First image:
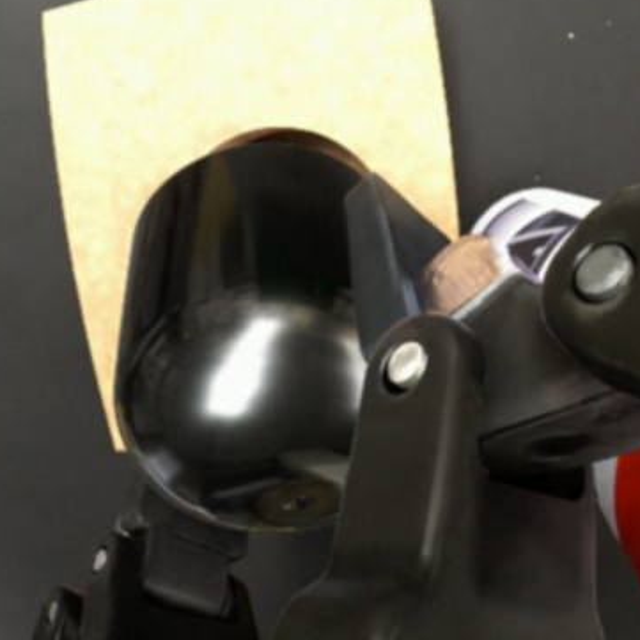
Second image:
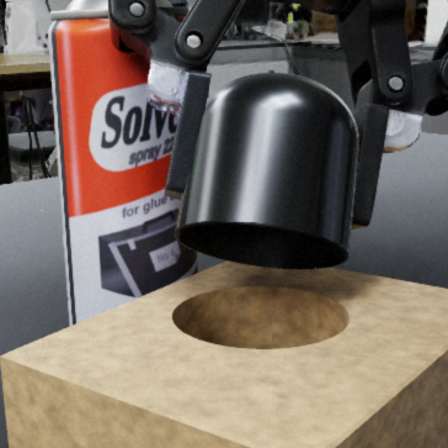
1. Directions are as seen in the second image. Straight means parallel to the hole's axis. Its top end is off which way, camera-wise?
Away from the camera.

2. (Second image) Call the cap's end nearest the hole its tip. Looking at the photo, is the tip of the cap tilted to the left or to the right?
To the left.
